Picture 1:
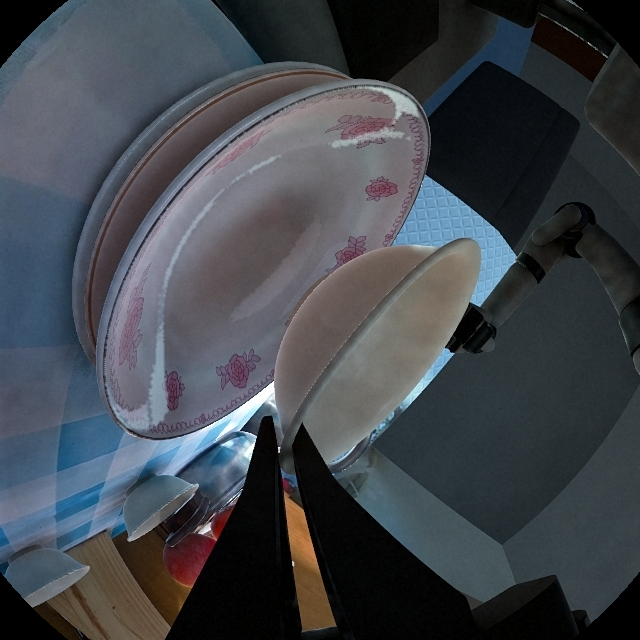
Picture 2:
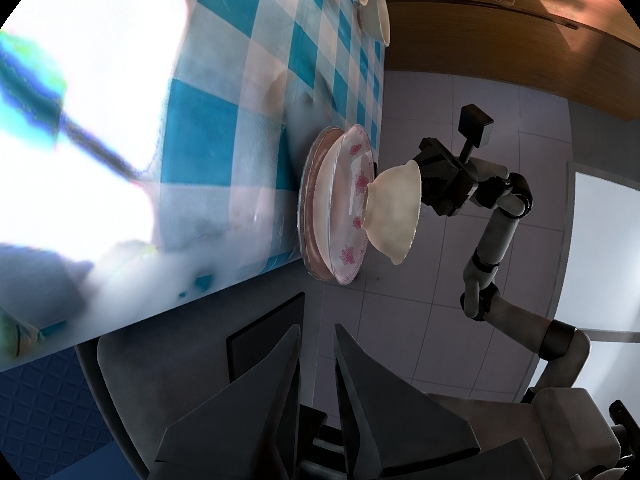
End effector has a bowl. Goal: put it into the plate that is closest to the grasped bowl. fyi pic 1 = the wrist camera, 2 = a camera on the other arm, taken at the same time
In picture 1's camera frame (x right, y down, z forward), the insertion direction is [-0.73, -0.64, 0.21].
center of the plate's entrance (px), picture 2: (357, 204)
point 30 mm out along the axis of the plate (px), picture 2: (384, 207)
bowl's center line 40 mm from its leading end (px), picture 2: (400, 211)
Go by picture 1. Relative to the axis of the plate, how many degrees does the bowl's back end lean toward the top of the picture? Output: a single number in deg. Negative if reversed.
1
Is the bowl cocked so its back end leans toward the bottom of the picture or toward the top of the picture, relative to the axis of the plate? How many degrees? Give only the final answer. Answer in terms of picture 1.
up, 1 degree
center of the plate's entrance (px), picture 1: (304, 298)
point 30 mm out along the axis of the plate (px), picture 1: (357, 344)
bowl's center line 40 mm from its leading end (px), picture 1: (394, 369)
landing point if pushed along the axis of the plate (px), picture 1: (311, 299)
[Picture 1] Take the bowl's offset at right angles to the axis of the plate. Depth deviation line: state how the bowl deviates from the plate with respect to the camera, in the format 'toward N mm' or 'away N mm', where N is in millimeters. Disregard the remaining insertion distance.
away 9.6 mm
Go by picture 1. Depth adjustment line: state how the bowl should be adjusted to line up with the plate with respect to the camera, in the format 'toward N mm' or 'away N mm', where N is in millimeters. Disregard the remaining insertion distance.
toward 9.6 mm
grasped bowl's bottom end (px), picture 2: (364, 205)
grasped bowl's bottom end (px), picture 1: (328, 314)
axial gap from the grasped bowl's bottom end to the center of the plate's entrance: 10.5 mm
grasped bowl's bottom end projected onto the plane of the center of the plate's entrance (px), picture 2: (355, 204)
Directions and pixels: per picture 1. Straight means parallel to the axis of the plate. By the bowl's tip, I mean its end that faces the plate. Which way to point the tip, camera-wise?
Toward the camera.
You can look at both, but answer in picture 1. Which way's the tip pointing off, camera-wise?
Away from the camera.
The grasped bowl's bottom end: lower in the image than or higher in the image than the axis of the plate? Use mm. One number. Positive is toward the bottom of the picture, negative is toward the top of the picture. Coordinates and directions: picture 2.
0.6
